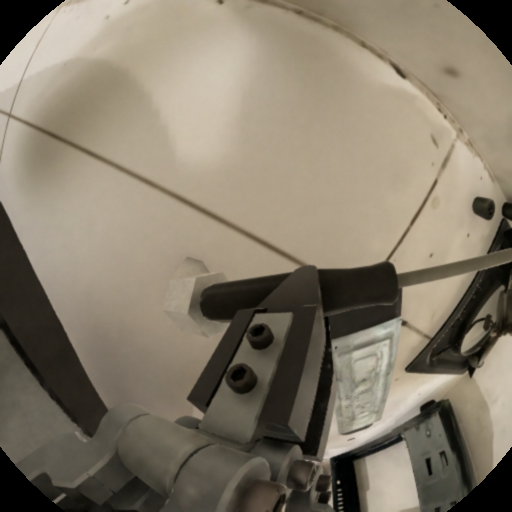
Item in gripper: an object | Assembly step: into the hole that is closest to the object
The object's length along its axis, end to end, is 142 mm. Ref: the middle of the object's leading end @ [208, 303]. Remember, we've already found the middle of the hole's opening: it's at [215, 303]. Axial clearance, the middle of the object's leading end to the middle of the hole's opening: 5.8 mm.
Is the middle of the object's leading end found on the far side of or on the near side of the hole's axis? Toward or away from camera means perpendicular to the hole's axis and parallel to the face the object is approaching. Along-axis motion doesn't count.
near side

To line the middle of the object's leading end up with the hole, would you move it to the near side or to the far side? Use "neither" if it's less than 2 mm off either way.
far side

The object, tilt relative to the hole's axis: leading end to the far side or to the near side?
near side

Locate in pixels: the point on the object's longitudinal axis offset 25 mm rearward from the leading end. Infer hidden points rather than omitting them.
[255, 300]

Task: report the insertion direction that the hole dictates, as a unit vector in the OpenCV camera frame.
[-0.76, 0.13, 0.64]

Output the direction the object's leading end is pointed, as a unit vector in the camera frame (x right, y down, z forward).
[-0.89, 0.17, 0.42]

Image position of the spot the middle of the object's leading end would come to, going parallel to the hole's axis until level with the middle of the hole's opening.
[201, 303]
